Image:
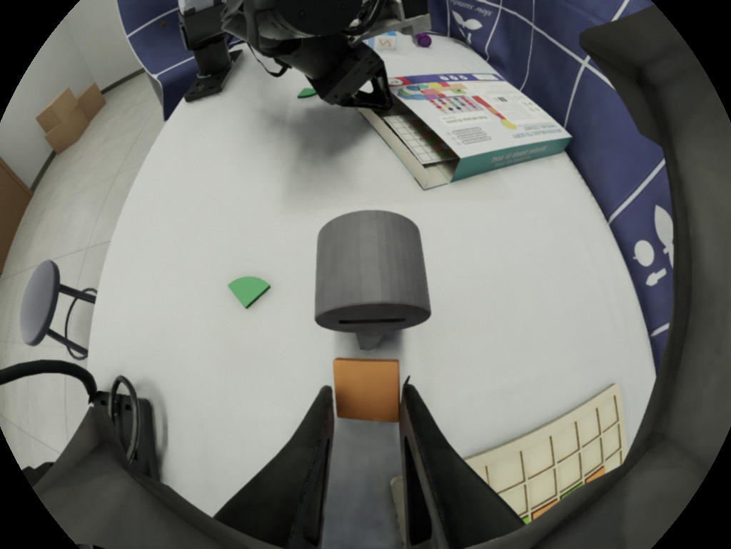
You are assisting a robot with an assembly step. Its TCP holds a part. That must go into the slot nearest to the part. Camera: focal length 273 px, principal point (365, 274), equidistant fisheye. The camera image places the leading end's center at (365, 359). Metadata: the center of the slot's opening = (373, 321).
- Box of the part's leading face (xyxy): [332, 357, 399, 362]
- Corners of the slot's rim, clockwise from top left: (338, 320), (408, 317), (405, 321), (339, 323)
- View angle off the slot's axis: 75.8°
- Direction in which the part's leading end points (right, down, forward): [-0.04, -1.00, 0.03]
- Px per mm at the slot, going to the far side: 0.6
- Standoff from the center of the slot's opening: 15 mm
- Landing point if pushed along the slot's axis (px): (363, 321)
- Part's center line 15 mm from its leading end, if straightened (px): (367, 398)

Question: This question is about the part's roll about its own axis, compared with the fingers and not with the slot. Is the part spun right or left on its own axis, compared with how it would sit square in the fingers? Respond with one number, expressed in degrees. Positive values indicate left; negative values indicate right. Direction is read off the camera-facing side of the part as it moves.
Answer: 14.5

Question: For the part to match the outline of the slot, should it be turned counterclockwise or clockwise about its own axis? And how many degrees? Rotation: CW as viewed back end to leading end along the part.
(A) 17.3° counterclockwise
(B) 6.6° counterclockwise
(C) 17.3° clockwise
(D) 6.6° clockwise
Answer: C

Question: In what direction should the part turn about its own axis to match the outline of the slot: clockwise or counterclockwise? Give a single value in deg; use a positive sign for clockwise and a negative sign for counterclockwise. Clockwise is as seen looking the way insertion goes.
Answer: 17.3

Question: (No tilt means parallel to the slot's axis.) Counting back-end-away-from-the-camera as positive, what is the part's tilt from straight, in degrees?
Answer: 22.2 degrees

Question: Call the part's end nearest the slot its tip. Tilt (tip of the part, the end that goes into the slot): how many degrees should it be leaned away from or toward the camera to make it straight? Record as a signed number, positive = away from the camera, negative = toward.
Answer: 22.2°
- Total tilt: 22.2°
